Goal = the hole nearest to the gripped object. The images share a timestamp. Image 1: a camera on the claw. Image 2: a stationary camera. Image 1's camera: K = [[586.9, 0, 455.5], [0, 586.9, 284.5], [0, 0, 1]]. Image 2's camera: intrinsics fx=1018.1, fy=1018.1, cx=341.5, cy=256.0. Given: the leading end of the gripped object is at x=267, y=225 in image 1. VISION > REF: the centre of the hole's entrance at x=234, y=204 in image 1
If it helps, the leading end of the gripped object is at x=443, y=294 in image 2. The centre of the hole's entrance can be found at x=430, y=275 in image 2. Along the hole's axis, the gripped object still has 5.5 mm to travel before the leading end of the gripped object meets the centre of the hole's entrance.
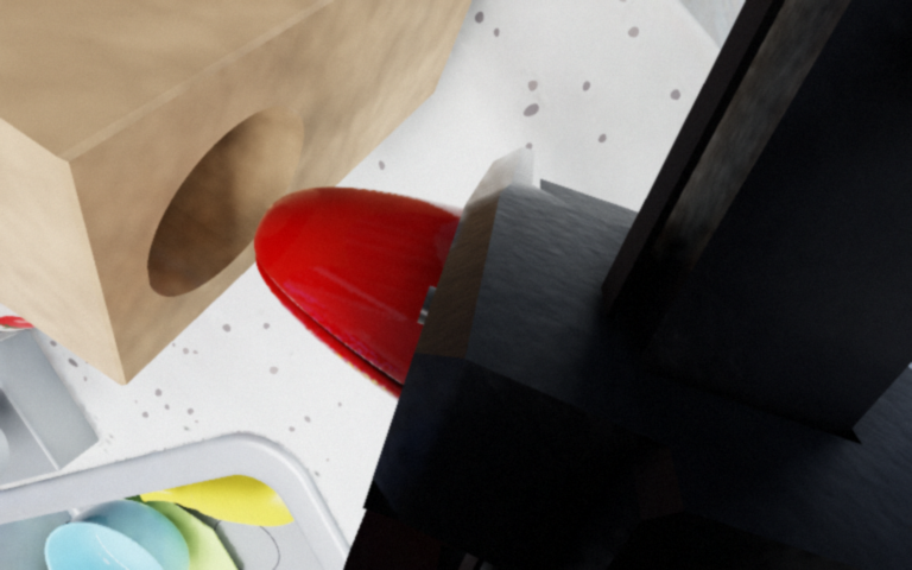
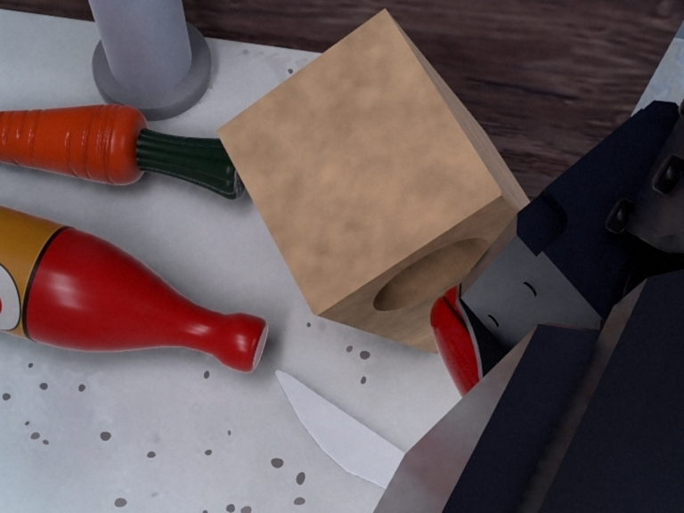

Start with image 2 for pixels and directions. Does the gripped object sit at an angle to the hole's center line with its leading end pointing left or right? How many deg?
Left, 11°
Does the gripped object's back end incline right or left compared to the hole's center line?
Right
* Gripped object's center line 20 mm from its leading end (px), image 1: x=399, y=287
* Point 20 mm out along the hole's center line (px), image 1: x=354, y=287
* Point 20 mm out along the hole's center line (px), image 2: x=473, y=348
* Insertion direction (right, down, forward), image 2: [-0.46, -0.82, 0.34]
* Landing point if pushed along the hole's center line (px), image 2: x=432, y=274
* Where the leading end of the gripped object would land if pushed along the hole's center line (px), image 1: x=233, y=202
